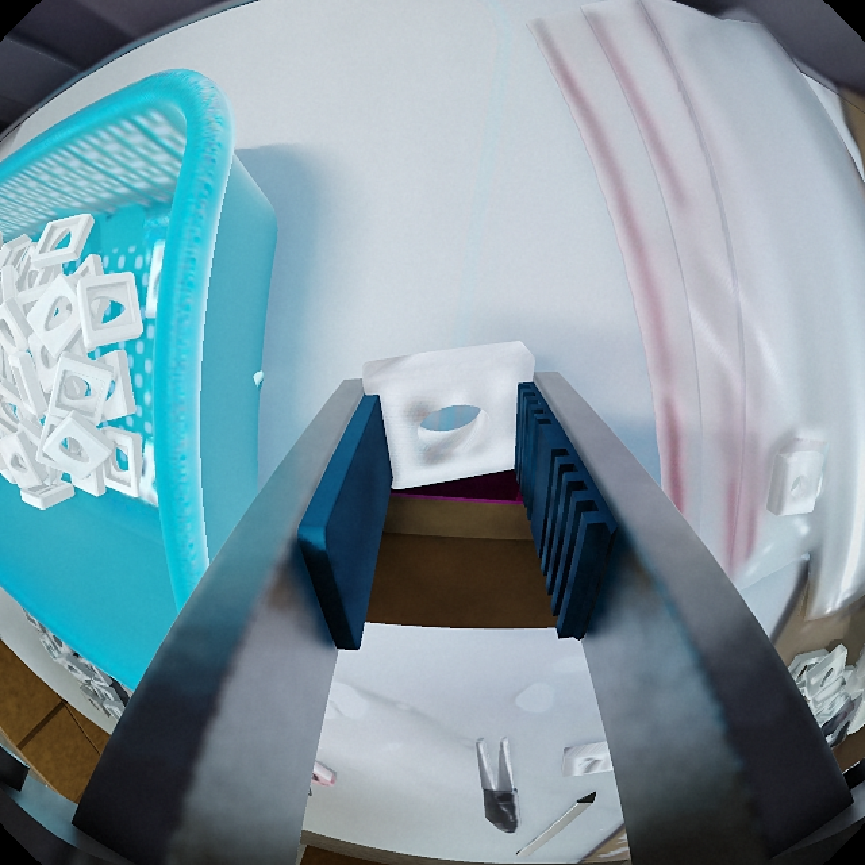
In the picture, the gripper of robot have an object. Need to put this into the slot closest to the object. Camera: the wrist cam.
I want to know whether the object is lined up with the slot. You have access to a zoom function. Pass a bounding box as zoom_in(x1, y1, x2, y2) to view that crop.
zoom_in(300, 270, 590, 560)
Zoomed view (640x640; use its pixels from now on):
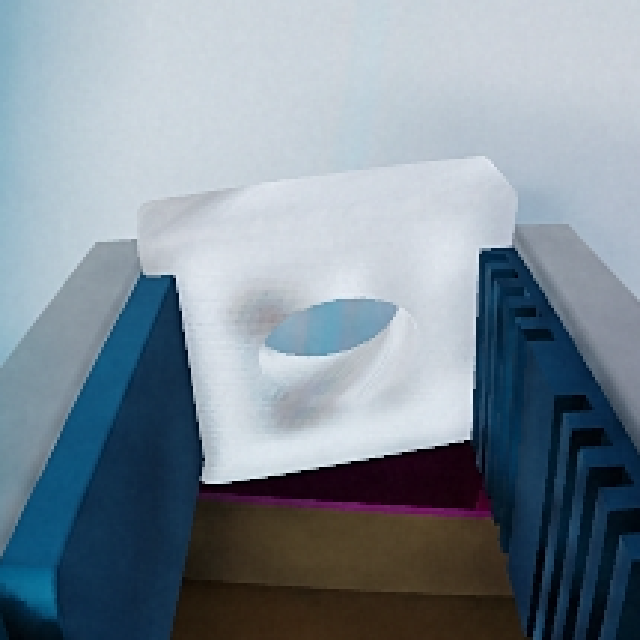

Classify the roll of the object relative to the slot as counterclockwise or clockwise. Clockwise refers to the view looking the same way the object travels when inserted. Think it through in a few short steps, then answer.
Across its leading end, its midline runs from x=197, y=467 to x=472, y=418
Matched to the slot, that would run from x=197, y=447 to x=478, y=437
So it's rolled about 11° counterclockwise
So: Counterclockwise

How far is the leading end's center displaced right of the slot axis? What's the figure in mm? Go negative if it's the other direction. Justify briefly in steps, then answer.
Leading end at x=338, y=443, slot at x=335, y=463
Gap along the axis ≈ 3.0 mm
Pushed straight in, it lands at x=334, y=465
Its miss has a component of 0.8 px left
Scale that way ≈ 9.28 px/mm
Offset = 0.8 / 9.28 = 0.1 mm
So: -0.1

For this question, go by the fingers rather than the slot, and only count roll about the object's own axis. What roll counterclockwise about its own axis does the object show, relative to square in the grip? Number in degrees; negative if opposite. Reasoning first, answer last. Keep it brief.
Across its leading end, its midline runs from x=197, y=467 to x=472, y=418
Square in the fingers, that would run from x=197, y=447 to x=478, y=436
So it's rolled about 11° counterclockwise
So: +11

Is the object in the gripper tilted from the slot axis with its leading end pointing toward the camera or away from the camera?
Away

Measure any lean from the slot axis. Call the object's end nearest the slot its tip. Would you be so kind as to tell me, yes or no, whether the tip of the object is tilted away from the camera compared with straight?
Yes

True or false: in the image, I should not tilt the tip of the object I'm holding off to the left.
False

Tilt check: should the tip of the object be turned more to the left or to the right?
left
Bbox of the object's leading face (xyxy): [194, 398, 483, 491]
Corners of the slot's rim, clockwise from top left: x=169, y=415, x=494, y=438, x=514, y=512, x=153, y=488
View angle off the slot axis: 52°
